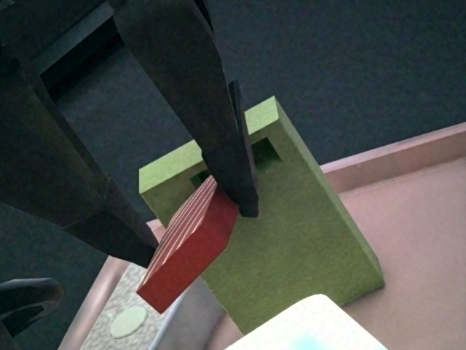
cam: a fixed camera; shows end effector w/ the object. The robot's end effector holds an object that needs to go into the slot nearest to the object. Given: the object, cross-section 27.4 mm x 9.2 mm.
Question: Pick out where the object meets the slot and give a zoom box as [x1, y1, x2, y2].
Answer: [40, 60, 330, 350]
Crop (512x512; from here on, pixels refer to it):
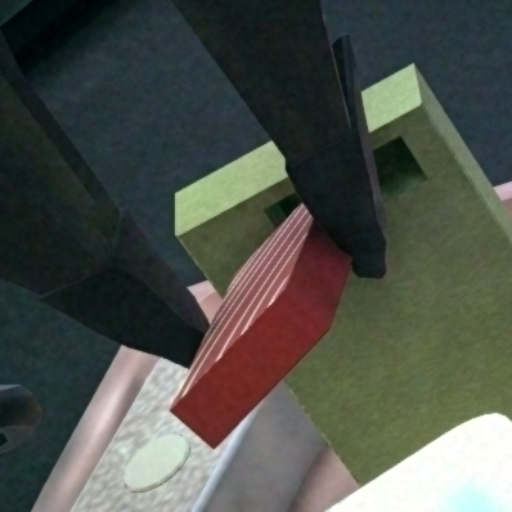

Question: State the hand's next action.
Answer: Tilt the object's tail end 8° to the right and 16° further from the camera, pivoting on its leading end. Twist it 18° clockwise, as seen from its tail end. Shift the object 8.5 mm to the right and 6.0 mm nearer to the camera. Then push it straight in.

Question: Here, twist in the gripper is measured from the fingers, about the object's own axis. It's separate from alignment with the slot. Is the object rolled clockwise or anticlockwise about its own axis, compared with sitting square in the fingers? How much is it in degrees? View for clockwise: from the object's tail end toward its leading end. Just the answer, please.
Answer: 17° anticlockwise

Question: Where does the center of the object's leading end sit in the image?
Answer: (303, 237)

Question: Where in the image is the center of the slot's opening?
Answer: (345, 194)

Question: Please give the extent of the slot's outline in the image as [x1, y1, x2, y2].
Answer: [262, 135, 428, 252]

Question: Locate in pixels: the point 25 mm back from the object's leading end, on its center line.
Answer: (286, 278)

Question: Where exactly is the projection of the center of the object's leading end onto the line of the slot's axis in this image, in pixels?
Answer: (346, 203)

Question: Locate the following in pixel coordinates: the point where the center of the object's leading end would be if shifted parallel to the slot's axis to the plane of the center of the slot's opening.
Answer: (302, 228)
